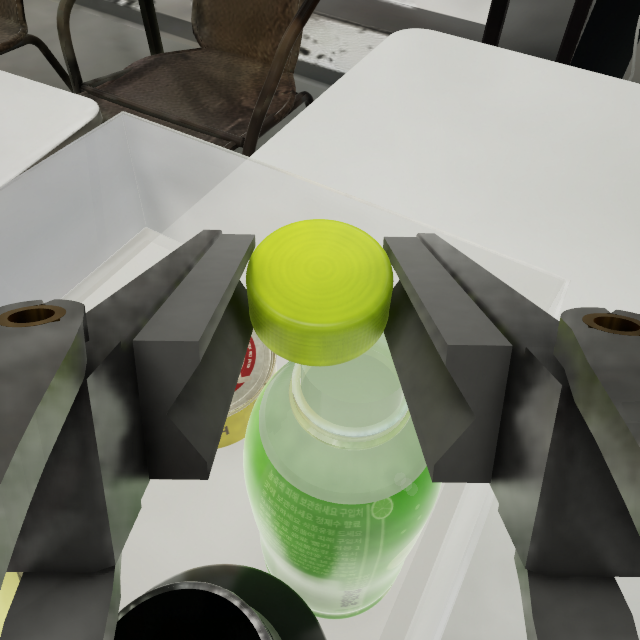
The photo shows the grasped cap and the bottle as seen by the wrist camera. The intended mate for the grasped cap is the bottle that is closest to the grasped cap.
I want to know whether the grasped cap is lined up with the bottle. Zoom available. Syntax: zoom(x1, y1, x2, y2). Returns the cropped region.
zoom(80, 180, 440, 540)
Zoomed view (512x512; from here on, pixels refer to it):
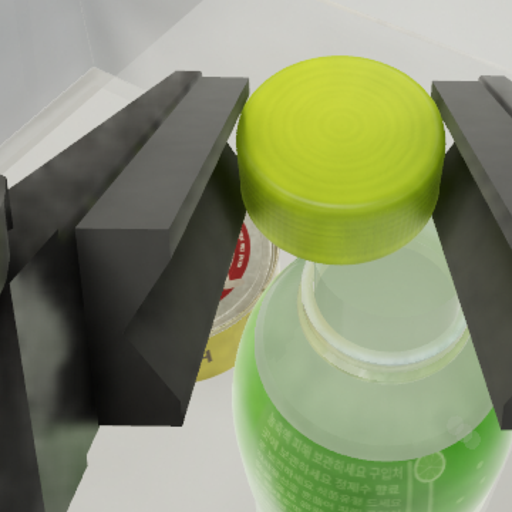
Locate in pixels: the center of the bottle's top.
(392, 247)
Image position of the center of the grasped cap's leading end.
(340, 179)
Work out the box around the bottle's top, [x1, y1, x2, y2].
[313, 187, 471, 316]
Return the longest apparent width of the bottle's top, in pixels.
159
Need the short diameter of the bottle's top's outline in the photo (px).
129
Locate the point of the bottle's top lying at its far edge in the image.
(395, 186)
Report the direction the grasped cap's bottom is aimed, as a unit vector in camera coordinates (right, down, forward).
[-0.01, 0.57, 0.82]
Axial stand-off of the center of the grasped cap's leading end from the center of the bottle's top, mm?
11 mm
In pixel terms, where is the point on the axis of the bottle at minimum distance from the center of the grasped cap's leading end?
(397, 206)
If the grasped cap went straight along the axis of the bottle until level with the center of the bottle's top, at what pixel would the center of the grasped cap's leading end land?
(339, 221)
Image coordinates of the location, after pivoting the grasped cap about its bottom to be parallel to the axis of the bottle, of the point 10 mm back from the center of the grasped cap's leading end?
(341, 135)
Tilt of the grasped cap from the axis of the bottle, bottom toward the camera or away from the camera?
Away
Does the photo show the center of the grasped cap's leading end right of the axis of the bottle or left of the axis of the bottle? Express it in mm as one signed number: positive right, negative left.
-9
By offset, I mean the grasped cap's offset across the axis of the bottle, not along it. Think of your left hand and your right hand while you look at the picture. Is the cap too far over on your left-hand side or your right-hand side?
It's too far over on the left-hand side.
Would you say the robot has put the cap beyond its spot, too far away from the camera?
Yes
